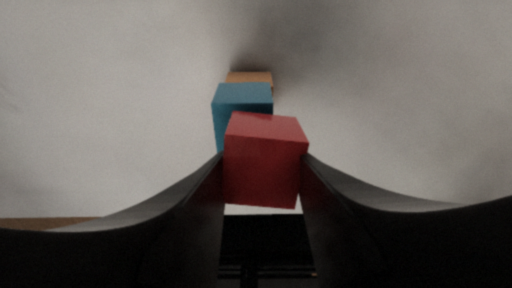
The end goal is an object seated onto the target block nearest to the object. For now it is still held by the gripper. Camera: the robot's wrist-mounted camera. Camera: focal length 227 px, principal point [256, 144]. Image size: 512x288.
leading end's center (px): [261, 142]
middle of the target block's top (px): [243, 130]
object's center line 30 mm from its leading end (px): [261, 165]
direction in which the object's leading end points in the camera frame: [0.00, -0.41, 0.91]
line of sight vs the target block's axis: 30.8°
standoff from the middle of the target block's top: 9 mm
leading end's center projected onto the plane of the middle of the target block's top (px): [260, 135]
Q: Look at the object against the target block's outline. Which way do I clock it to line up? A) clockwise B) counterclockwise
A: B
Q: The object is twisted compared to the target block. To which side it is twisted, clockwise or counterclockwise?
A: Clockwise
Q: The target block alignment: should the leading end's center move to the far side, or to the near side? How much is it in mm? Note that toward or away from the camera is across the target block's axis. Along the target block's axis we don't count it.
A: near side, 4 mm
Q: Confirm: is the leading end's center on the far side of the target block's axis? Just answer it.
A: yes
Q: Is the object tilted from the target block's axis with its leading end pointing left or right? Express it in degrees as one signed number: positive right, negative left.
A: 0.6
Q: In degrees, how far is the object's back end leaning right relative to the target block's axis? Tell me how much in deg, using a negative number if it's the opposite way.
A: -0.6
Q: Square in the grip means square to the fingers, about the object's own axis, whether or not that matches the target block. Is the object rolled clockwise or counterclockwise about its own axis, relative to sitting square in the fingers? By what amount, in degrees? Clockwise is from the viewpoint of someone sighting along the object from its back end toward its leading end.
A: clockwise, 10.3°
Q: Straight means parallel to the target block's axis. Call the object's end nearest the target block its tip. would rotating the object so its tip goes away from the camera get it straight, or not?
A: no
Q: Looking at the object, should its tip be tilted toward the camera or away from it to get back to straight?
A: toward
